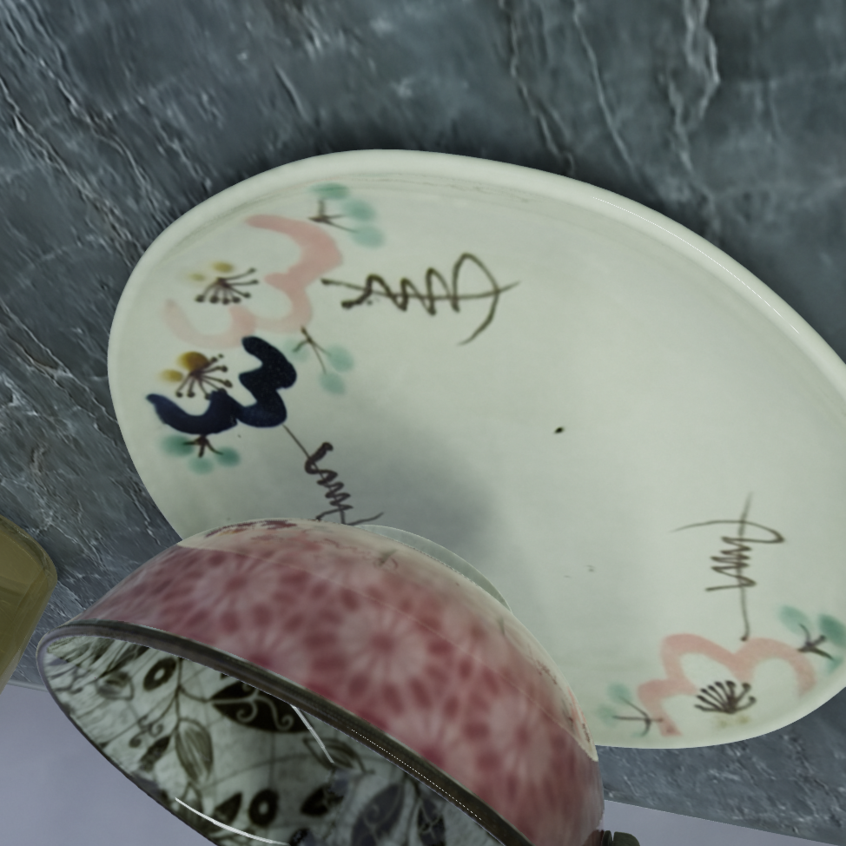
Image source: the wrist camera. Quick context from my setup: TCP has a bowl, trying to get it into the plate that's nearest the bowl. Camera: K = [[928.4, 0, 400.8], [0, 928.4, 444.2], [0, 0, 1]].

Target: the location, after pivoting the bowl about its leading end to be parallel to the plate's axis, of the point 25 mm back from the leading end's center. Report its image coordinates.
[380, 688]

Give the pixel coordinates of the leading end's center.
[420, 593]

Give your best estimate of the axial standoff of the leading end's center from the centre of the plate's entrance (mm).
28

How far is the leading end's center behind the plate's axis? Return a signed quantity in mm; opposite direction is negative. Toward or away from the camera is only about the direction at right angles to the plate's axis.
-8

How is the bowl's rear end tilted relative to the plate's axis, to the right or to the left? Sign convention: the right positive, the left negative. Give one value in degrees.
-5

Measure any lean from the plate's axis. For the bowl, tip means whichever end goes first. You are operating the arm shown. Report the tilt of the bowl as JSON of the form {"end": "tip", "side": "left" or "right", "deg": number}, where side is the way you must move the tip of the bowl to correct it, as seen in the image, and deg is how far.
{"end": "tip", "side": "left", "deg": 5}

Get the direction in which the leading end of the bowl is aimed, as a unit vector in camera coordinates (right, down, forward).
[0.43, -0.69, 0.58]

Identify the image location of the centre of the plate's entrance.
[459, 525]

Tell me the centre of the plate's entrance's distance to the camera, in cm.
23.3 cm

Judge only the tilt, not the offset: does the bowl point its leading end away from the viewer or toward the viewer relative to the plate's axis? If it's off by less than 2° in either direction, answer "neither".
toward

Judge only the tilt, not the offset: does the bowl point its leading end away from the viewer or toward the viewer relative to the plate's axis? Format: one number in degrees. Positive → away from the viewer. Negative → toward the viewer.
-4

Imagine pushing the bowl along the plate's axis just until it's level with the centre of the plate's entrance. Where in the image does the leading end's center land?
[458, 502]
